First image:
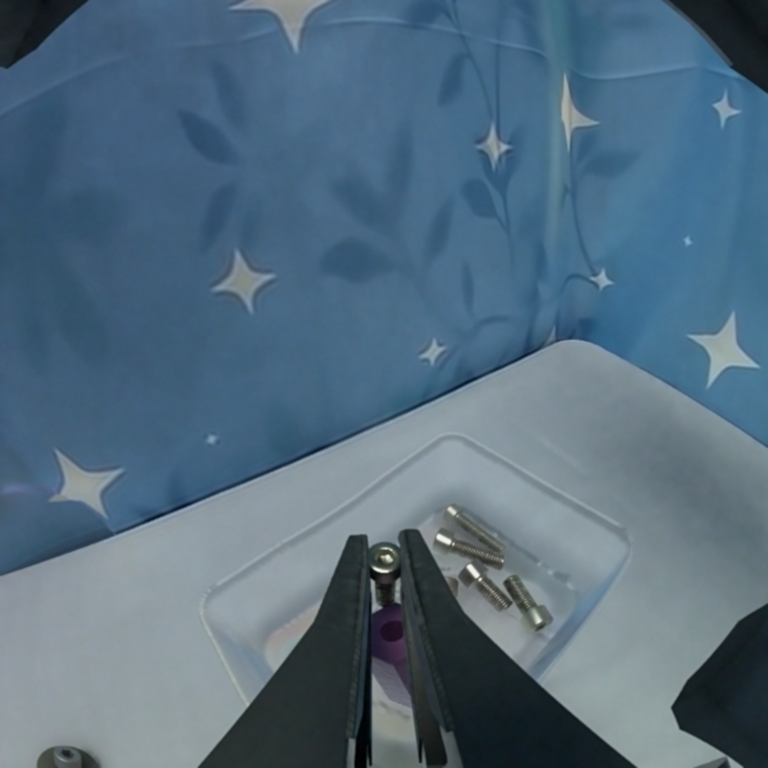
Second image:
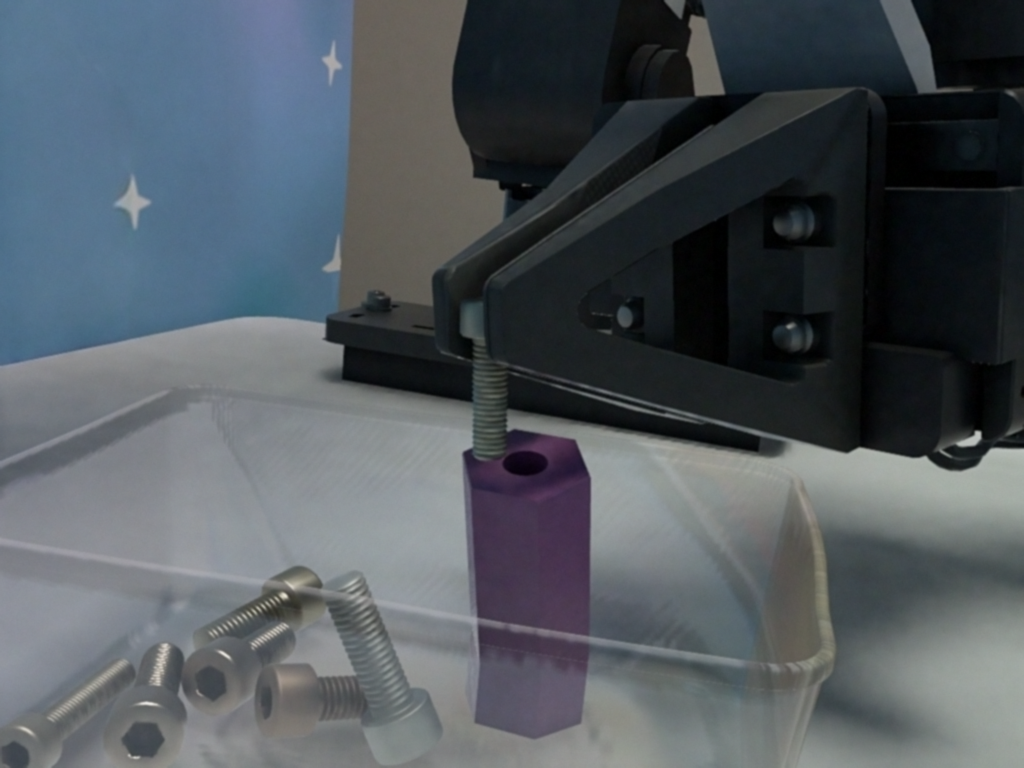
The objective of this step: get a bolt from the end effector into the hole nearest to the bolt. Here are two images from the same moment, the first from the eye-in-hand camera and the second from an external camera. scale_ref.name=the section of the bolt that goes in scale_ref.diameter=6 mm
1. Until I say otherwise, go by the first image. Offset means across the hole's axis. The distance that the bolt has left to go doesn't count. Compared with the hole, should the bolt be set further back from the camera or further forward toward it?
Further forward
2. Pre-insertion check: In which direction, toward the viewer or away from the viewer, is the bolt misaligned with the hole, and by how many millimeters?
Away from the viewer, 9 mm
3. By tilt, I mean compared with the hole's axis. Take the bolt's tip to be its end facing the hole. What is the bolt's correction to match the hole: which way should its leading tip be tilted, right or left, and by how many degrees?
Right, 8.3 degrees
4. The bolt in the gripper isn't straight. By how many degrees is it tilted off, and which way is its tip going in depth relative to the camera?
17.3°, tip away from the camera
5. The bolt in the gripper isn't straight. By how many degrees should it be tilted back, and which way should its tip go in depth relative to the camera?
17.3°, tip toward the camera
